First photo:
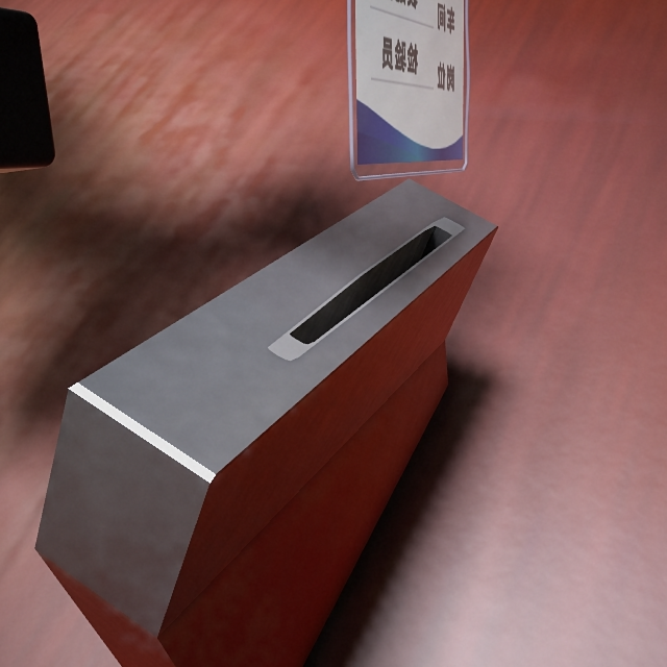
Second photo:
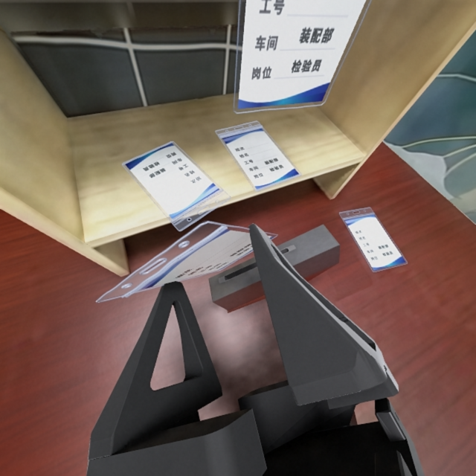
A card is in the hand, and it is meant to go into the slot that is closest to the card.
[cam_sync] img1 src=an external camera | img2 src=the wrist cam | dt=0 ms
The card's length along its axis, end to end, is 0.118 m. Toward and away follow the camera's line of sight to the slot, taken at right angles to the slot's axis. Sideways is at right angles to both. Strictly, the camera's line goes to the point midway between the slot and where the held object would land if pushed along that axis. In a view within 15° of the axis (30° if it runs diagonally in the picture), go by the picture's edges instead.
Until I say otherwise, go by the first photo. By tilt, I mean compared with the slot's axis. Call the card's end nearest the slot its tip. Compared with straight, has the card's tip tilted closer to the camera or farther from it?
Closer to the camera.
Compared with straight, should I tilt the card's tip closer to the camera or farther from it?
Farther from the camera.
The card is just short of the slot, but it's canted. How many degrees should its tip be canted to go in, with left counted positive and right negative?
+22.7°
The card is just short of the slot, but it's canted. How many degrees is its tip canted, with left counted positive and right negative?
-22.7°
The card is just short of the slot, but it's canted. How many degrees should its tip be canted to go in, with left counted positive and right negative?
+22.7°
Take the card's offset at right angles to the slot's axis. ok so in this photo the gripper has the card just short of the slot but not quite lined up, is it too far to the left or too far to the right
too far to the left
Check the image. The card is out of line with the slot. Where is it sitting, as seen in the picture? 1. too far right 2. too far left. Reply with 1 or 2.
2
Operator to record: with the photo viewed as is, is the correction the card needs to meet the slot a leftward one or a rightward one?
Rightward
